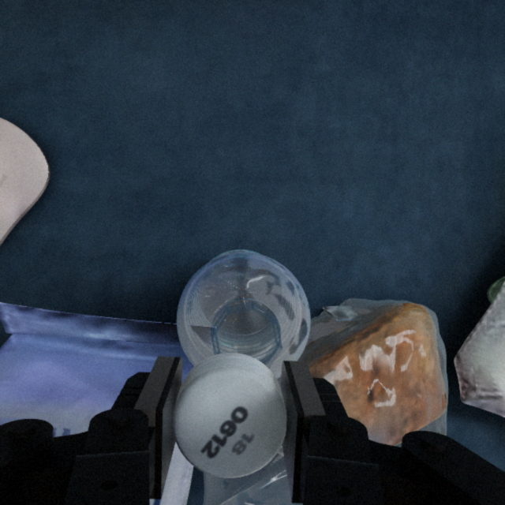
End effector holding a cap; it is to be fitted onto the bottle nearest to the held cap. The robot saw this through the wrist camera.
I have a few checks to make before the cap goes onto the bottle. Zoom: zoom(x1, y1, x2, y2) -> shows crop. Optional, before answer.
zoom(160, 240, 380, 460)
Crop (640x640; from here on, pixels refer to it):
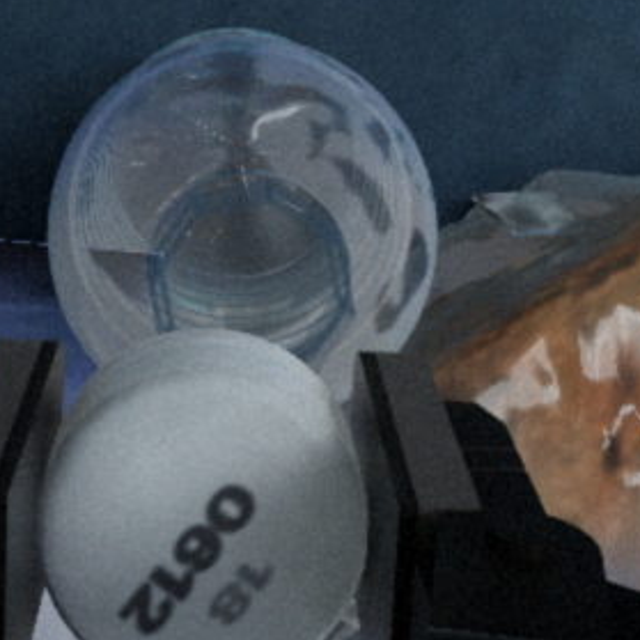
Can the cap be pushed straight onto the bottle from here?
Not yet. Tilt the cap's tail end 3.1° up in the image, pivoting on its leading end. Move the cap 5.5 mm right and 12.6 mm up in the image. Then guide it straight on.
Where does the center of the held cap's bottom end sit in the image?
[204, 471]
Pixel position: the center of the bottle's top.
[251, 295]
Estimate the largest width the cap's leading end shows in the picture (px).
302 px
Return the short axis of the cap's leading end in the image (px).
291 px
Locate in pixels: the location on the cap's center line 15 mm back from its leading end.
[202, 533]
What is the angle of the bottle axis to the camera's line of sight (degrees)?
11.6°
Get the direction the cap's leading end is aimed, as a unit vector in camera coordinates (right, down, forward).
[-0.03, -0.08, 1.00]
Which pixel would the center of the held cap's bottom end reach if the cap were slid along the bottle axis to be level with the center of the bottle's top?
[205, 401]
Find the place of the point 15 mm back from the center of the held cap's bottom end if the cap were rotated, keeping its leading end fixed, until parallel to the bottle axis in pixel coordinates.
[203, 524]
